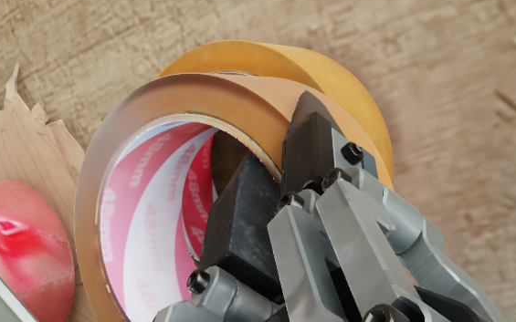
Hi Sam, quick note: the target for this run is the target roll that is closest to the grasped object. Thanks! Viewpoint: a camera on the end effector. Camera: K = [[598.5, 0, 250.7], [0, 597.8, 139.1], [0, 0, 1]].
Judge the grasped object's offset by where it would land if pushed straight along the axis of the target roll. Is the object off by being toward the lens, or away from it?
Toward the lens, 13 mm.

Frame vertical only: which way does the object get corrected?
Toward the top

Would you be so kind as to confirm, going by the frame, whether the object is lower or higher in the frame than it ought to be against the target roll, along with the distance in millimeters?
Lower, 19 mm

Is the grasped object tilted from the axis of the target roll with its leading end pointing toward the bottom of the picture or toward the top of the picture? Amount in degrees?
Down, 1 degree
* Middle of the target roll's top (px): [227, 176]
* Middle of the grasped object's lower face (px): [262, 219]
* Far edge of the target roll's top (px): [132, 206]
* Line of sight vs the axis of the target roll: 35 degrees
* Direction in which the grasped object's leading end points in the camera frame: [0.54, -0.06, 0.84]
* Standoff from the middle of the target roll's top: 4 mm
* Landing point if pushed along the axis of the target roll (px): [267, 218]
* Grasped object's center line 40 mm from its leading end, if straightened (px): [195, 244]
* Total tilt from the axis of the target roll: 1 degree
